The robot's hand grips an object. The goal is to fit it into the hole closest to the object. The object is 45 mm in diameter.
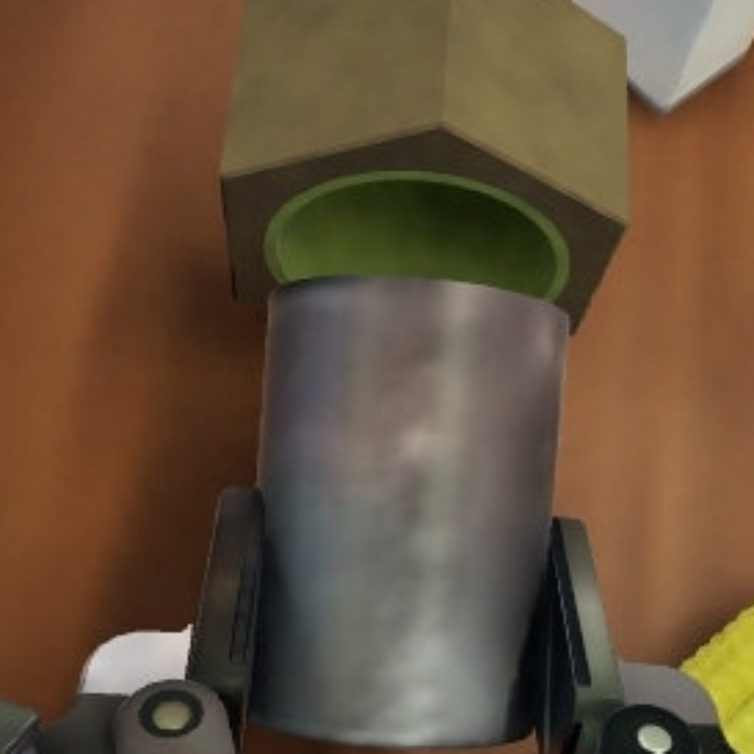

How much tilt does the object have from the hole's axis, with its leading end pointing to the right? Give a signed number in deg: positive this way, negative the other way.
+1
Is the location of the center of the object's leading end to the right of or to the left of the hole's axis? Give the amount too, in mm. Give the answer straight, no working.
Right, 1.0 mm
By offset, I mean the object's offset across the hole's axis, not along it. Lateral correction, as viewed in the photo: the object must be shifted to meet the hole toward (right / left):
Left
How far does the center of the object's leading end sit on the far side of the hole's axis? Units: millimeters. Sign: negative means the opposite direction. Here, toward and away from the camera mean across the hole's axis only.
-12.1
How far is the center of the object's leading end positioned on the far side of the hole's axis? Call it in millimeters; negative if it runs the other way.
-12.1
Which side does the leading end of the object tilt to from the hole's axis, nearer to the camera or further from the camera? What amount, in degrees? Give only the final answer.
Nearer, 18°
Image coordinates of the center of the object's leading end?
(420,310)
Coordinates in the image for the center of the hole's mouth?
(417,266)
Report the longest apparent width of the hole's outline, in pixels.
281 px
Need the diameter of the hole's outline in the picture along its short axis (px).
152 px
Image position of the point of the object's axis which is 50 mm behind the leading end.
(394,644)
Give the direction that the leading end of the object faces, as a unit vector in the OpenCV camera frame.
[0.08, -1.00, 0.06]
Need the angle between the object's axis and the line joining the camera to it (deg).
79°
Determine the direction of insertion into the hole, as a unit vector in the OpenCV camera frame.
[0.04, -0.93, 0.37]
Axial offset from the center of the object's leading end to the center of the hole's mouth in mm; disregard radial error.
15.4 mm
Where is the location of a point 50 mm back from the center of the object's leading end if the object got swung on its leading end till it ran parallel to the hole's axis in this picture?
(400,637)
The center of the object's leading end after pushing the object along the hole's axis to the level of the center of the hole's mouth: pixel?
(426,224)
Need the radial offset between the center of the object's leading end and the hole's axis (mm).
12.2 mm
